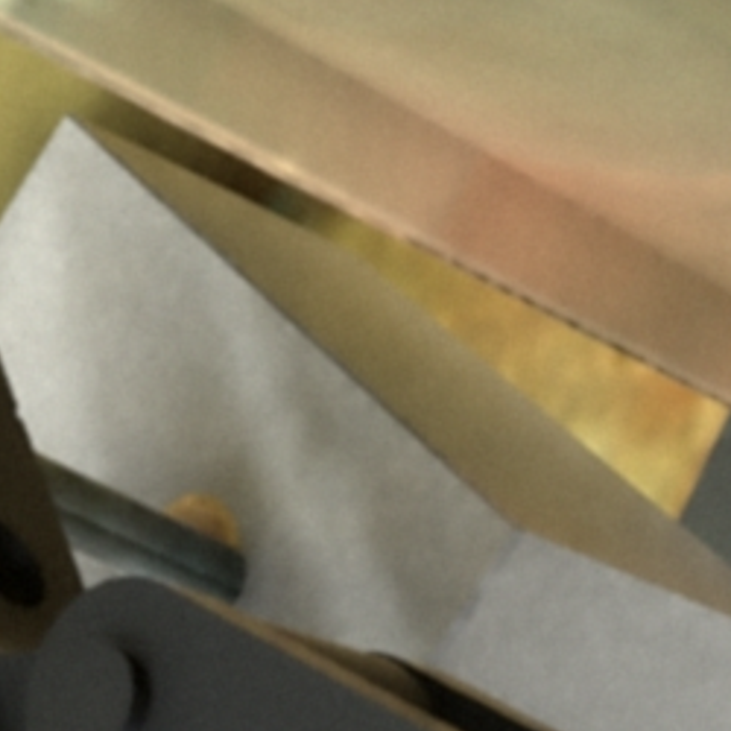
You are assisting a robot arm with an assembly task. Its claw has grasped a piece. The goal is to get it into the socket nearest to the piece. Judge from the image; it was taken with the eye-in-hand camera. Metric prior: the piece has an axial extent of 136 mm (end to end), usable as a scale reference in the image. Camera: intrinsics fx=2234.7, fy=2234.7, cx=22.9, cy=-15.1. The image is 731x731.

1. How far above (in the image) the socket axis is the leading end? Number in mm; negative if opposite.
0.0

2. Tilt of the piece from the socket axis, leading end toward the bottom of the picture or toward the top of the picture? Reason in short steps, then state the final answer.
Leading end at [221, 579]
10 mm back along its center line: [138, 541]
If it were straight, that would be at [136, 548]
The difference has a component of 8.0 px toward the top of the picture
At about 12.63 px/mm, that's 8.0 / 12.63 = 0.6 mm
Its back end leans asin(0.6 / 10) = 3° that way, so its leading end points toward the bottom of the picture
Answer: down

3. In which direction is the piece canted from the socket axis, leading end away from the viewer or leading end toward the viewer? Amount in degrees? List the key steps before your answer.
If it were straight, the piece would be seen about 46° from end-on
It's seen about 47° from end-on
Its back end leans 47 - 46 = 1° away from the viewer, so its leading end points toward the viewer
Answer: toward, 1 deg

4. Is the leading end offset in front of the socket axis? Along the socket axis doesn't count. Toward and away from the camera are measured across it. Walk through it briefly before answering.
Leading end at [221, 579], socket at [186, 566]
Gap along the axis ≈ 0.2 mm
Pushed straight in, it lands at [223, 580]
Its miss has a component of 39.5 px toward the viewer
Scale that way ≈ 8.2 px/mm
Offset = 39.5 / 8.2 = 4.8 mm
Answer: yes
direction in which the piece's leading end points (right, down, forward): [0.72, 0.45, 0.53]
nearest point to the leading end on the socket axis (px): [184, 565]
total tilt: 4 deg
